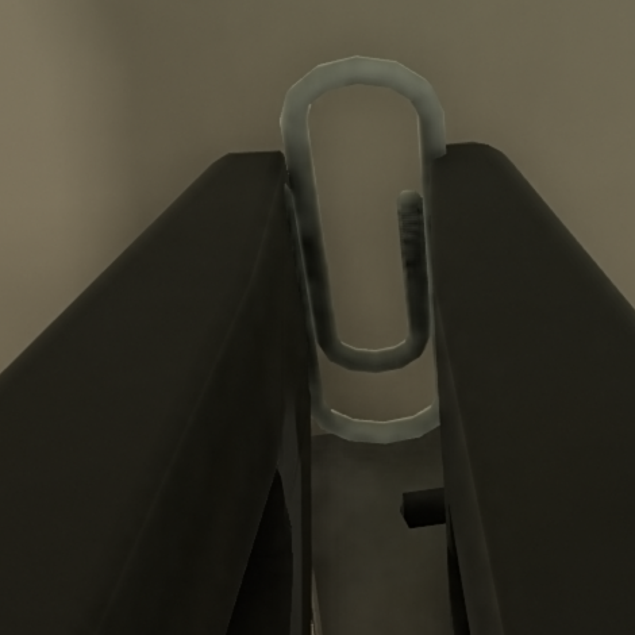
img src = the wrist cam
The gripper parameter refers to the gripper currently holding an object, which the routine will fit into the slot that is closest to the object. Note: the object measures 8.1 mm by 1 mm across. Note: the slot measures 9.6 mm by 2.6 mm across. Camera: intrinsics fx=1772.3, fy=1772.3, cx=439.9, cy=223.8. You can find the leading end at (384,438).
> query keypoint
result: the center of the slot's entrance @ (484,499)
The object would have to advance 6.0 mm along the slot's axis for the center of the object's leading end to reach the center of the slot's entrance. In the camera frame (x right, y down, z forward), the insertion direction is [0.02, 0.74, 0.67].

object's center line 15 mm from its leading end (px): (365,271)
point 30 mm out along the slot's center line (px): (482,72)
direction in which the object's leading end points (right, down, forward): [0.04, 0.62, 0.79]
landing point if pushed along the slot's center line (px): (389,509)
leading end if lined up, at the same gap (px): (484,428)
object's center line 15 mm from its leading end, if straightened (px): (371,231)

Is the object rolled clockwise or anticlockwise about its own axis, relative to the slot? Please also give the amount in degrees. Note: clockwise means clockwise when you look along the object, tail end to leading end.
7.3° clockwise

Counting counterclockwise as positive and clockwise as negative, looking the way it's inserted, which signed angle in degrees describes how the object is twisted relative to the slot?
-7.3°

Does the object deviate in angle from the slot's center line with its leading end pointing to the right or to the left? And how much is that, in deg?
1.1° right

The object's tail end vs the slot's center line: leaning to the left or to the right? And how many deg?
1.1° left

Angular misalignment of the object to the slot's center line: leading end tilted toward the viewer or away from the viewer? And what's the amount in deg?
9.5° away

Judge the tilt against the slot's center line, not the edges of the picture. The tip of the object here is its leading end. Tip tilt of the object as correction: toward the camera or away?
As correction, the tip should be tilted 9.5° toward the camera.

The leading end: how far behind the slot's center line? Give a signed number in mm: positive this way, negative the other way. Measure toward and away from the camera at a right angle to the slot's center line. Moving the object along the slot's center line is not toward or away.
0
